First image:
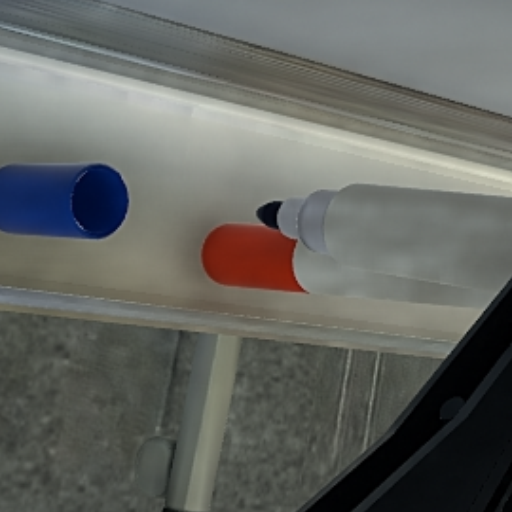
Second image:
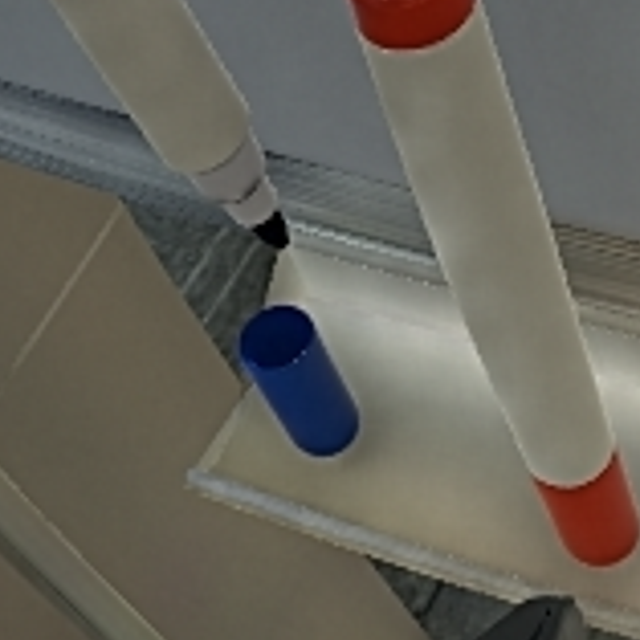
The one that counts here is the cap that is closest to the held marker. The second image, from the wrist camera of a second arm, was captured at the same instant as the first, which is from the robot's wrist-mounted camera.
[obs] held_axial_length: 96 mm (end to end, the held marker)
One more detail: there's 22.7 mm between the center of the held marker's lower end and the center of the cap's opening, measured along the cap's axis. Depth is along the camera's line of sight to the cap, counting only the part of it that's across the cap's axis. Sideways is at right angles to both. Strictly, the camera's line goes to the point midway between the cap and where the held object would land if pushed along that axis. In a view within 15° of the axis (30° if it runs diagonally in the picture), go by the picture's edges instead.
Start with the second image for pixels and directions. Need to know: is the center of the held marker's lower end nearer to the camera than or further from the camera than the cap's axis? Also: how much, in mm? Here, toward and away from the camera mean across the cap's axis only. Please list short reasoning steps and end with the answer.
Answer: The second image: leading end at (283, 245), cap at (275, 338)
The first image: leading end at (260, 213), cap at (99, 201)
Let g be the gap along the axis, d the offset away from the second image's camera, and s the offset to the right in the second image
s ≈ 6.5 mm
In the second image it looks 8.4 mm out along the axis: 0.63 g + 0.78 d - 0.02 s = 8.4
In the first image it looks 21.4 mm out along the axis: 0.6 g - 0.6 d + 0.53 s = 21.4
Solving: g = 22.6 mm, d = -7.3 mm
So: 7.3 mm nearer

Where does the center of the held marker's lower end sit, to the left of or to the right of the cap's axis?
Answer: Right

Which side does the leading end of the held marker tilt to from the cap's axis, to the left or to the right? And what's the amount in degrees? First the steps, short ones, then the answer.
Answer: Leading end at (283, 245)
30 mm back along its center line: (165, 72)
If it were straight, that would be at (191, 67)
The difference has a component of 25.6 px to the left
At about 9.75 px/mm, that's 25.6 / 9.75 = 2.6 mm
Its tail end leans asin(2.6 / 30) = 5° that way, so its leading end points to the right
So: 5 degrees right
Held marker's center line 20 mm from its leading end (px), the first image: (354, 225)
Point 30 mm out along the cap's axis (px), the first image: (240, 211)
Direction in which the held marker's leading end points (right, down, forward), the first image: [-0.68, -0.04, 0.74]
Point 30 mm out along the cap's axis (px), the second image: (190, 192)
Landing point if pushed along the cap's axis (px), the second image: (342, 352)
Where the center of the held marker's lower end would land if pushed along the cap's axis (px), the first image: (154, 205)
